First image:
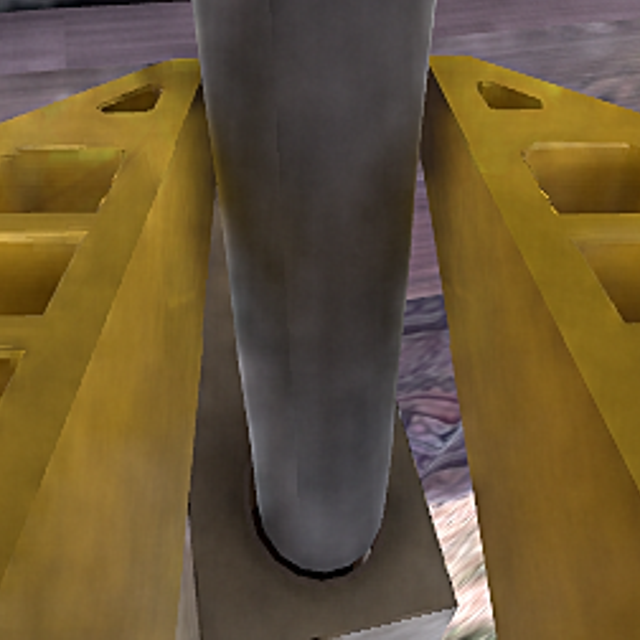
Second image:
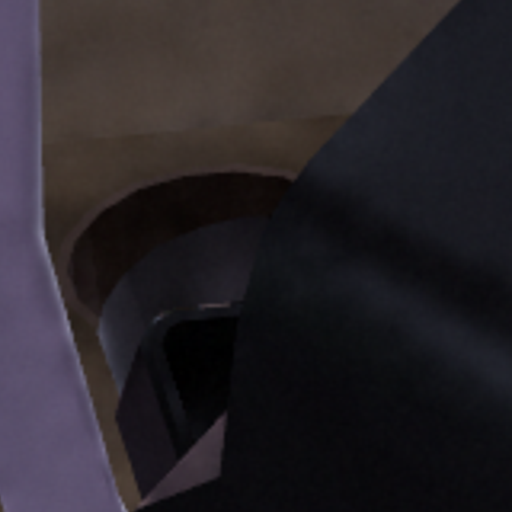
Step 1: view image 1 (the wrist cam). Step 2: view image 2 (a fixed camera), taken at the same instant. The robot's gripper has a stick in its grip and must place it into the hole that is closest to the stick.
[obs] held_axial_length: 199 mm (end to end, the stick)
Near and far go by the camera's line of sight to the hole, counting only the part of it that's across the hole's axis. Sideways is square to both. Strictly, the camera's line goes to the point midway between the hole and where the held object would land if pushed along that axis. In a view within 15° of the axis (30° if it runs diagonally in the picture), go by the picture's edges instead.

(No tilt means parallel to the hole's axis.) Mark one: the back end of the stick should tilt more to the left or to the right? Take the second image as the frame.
left
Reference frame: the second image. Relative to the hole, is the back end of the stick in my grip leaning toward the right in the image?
Yes
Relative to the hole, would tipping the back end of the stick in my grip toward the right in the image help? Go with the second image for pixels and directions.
No
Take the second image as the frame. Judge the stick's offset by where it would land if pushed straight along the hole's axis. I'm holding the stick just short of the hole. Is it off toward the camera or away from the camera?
It's off toward the camera.
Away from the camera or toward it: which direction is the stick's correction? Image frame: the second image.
Away from the camera.
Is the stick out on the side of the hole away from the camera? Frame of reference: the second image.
No
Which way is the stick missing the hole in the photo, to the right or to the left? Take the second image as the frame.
It's missing it to the right.
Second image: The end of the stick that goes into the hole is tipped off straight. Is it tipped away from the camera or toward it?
away
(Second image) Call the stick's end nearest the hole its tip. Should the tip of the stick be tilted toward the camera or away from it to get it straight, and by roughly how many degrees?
Toward the camera, 2°
